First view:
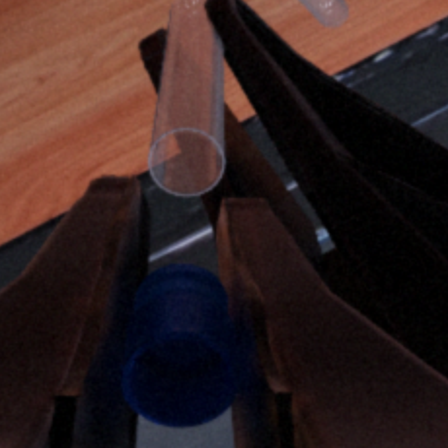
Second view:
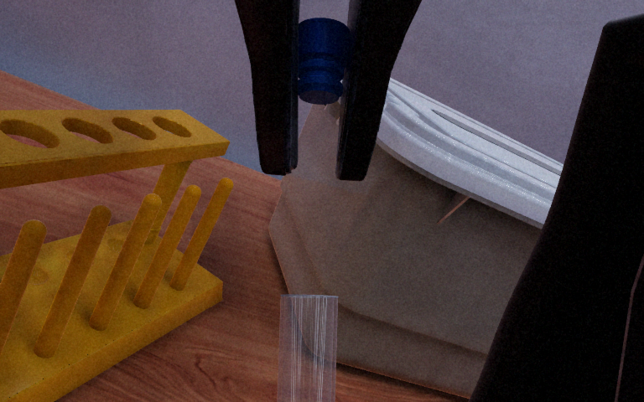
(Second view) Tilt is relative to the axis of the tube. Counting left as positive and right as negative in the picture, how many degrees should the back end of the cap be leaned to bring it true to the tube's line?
2°

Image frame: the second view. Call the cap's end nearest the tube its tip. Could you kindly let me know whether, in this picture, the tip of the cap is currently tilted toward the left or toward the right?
The tip is tilted toward the left.

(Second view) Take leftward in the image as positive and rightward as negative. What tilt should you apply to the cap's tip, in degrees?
-2°

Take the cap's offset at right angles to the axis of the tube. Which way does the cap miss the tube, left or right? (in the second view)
right

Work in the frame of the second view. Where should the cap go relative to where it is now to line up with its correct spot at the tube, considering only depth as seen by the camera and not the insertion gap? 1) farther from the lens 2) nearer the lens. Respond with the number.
2
